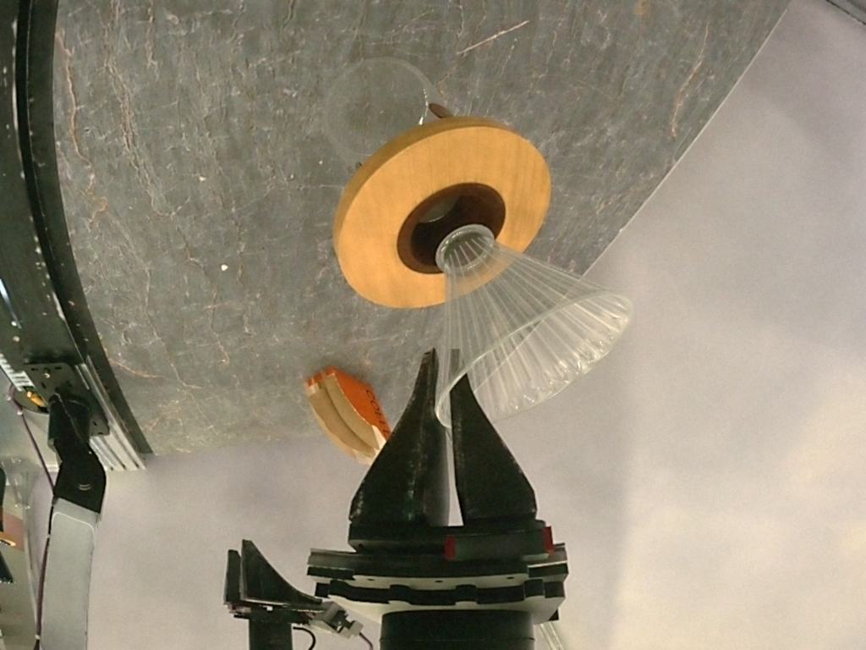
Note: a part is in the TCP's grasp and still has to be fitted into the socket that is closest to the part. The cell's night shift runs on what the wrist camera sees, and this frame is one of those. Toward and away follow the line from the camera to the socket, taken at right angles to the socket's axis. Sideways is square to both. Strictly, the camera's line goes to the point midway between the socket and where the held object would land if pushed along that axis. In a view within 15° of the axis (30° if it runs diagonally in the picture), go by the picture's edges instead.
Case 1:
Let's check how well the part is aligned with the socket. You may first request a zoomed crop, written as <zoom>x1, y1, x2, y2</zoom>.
<zoom>320, 170, 590, 440</zoom>
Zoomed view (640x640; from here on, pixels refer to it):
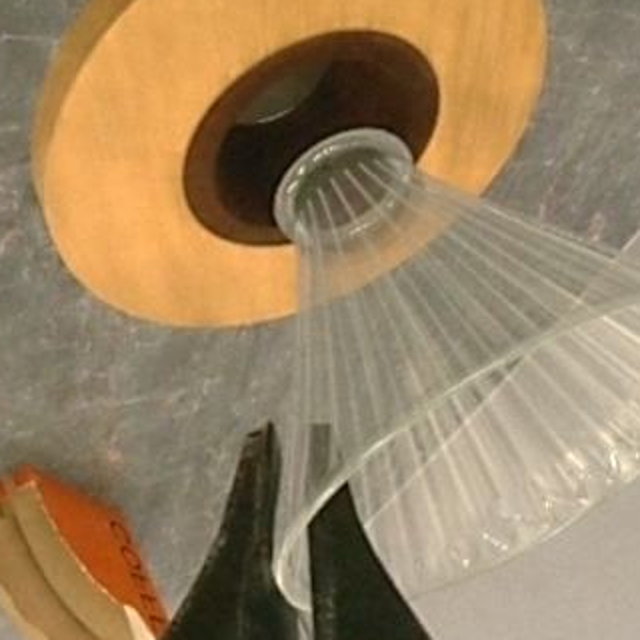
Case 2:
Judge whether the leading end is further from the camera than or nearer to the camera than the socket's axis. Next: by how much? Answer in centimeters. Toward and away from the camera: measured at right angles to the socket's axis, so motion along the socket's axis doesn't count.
Further, 1.09 cm
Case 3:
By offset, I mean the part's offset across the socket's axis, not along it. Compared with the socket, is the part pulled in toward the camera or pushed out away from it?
Pushed out
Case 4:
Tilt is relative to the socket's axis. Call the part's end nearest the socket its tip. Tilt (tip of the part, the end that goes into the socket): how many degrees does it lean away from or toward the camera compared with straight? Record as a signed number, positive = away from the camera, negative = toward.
3°
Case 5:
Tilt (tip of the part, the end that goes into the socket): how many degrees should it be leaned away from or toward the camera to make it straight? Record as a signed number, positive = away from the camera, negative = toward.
-3°
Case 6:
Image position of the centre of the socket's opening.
[317, 148]
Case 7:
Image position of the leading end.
[342, 186]
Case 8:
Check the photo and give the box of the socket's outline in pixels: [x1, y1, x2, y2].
[217, 61, 411, 225]
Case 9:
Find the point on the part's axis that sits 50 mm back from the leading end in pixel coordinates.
[450, 354]
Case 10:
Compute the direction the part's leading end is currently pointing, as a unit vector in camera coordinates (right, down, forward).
[-0.37, -0.76, 0.54]
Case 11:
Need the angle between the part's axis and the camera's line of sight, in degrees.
50°
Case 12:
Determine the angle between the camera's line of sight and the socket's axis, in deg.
50°
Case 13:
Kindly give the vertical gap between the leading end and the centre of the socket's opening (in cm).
0.43 cm
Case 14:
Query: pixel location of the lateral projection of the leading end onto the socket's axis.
[325, 160]
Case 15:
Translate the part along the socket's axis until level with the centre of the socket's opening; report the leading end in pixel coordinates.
[334, 174]
